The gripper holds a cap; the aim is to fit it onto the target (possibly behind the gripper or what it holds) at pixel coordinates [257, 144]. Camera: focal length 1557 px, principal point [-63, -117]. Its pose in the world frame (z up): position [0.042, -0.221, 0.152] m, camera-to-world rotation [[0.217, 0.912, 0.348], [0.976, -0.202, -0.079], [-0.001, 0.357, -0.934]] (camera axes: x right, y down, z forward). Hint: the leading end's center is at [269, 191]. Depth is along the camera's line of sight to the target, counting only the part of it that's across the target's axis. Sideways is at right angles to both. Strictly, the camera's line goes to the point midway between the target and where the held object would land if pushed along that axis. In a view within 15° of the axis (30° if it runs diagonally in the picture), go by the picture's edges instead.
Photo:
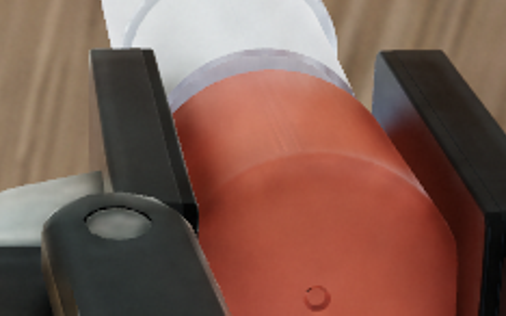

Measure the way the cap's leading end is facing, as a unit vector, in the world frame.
[0.19, 0.00, -0.98]
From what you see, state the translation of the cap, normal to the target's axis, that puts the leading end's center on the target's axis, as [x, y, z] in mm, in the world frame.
[-2.9, 0.1, 0.0]
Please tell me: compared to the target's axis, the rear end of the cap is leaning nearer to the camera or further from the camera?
nearer
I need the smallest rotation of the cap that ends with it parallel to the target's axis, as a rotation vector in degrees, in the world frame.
[0, 11, 0]
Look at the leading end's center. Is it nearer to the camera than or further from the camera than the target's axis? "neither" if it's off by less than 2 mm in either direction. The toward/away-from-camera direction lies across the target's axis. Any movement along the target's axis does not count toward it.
further
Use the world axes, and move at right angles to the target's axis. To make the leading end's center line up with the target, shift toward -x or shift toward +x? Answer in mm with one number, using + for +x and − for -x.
-2.9
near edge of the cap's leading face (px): [226, 76]
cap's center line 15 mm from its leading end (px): [295, 249]
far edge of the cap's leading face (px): [311, 304]
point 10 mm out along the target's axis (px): [276, 195]
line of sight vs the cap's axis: 23 degrees
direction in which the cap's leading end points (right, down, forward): [0.05, -0.17, 0.98]
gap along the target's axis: 4.7 mm
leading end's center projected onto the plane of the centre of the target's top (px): [260, 168]
